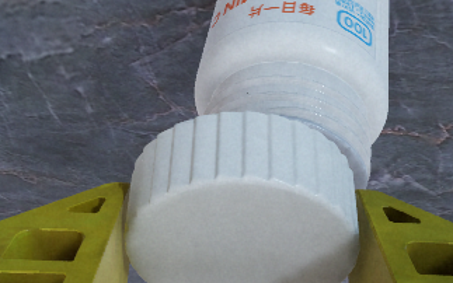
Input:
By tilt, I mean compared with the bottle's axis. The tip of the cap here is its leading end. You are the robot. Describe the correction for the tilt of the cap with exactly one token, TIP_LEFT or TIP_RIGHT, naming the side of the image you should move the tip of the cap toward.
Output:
TIP_RIGHT

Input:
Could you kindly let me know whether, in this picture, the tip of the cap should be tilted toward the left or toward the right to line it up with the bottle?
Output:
The tip should be tilted toward the right.

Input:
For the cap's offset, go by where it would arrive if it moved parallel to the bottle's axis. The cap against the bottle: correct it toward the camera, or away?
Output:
away

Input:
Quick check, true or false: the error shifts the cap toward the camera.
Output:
True

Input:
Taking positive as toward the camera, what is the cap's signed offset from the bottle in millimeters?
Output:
+9.3 mm

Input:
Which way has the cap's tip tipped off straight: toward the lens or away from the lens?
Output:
Away from the lens, by 2°.

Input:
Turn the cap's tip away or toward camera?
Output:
toward

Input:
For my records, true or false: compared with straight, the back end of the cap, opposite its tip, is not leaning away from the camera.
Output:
True

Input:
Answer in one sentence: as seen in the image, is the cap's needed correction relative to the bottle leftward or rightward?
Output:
Its needed correction is rightward.

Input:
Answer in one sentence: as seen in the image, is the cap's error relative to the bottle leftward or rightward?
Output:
Its error is leftward.
